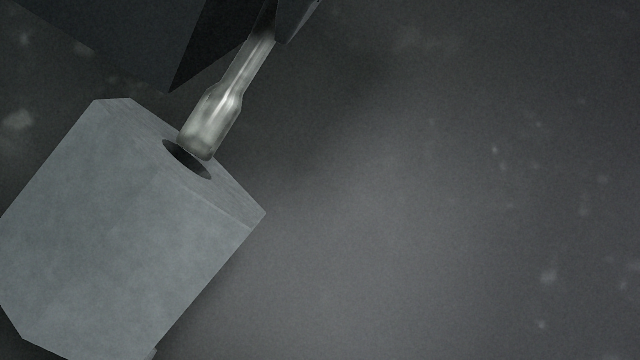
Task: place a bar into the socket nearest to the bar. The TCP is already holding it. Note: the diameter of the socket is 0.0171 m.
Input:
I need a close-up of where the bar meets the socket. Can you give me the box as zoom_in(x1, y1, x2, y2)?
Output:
zoom_in(100, 0, 330, 230)
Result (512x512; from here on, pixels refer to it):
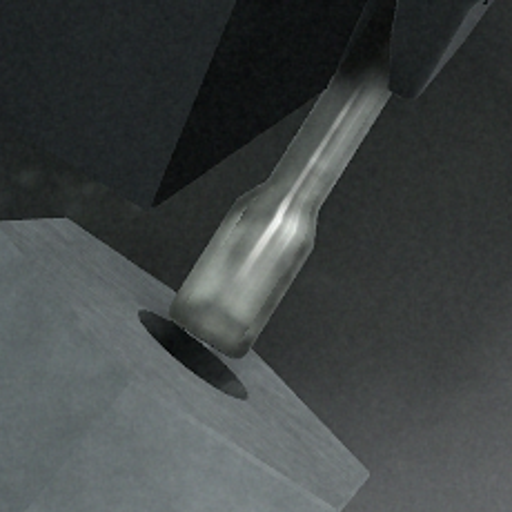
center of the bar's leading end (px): [201, 340]
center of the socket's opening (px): [193, 354]
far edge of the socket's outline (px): [202, 344]
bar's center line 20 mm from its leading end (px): [288, 203]
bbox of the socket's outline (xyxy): [137, 309, 248, 400]
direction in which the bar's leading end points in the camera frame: [-0.52, 0.85, -0.06]
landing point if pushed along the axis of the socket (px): [191, 353]
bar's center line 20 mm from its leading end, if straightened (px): [304, 215]
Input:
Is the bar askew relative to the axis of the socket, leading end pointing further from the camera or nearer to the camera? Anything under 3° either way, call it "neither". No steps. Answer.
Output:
nearer
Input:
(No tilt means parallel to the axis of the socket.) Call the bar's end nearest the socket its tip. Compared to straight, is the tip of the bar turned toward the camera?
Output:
Yes
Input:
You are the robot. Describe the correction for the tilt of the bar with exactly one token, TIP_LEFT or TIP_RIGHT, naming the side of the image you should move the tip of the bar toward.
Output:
TIP_LEFT
